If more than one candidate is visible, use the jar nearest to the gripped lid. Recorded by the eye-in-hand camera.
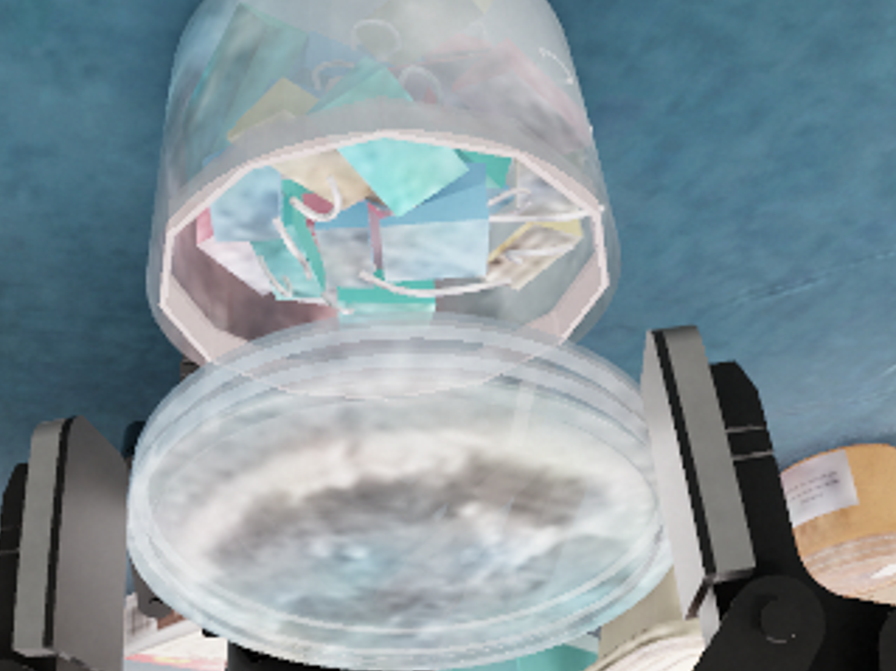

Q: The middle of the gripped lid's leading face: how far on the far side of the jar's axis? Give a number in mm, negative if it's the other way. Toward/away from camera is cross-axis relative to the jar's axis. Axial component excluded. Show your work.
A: Leading end at (405, 505), jar at (385, 292)
Gap along the axis ≈ 45.2 mm
Pushed straight on, it lands at (391, 303)
Its miss has a component of 11.5 px further from the camera
Scale that way ≈ 2.72 px/mm
Offset = 11.5 / 2.72 = 4.2 mm
Answer: 4.2
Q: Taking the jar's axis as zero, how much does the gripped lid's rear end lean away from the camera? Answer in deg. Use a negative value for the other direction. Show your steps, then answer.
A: If it were straight, the gripped lid would be seen about 69° from end-on
It's seen about 57° from end-on
Its rear end leans 69 - 57 = 12° nearer to the camera, so its leading end points further from the camera
Answer: -12
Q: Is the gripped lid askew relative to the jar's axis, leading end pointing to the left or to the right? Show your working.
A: Leading end at (405, 505)
10 mm back along its center line: (406, 551)
If it were straight, that would be at (409, 556)
The difference has a component of 2.2 px to the left
At about 5.51 px/mm, that's 2.2 / 5.51 = 0.4 mm
Its rear end leans asin(0.4 / 10) = 2° that way, so its leading end points to the right
Answer: right
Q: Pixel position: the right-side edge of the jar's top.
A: (607, 280)
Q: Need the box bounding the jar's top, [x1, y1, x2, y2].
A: [160, 136, 607, 398]
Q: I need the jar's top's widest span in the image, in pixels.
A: 448 px
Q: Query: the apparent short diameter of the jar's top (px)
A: 262 px
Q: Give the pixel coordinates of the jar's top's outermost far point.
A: (392, 398)
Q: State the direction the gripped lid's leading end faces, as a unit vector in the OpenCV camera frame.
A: [-0.02, -0.80, 0.60]
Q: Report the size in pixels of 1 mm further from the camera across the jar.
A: 2.8
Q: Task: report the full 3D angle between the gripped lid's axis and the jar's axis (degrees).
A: 12°
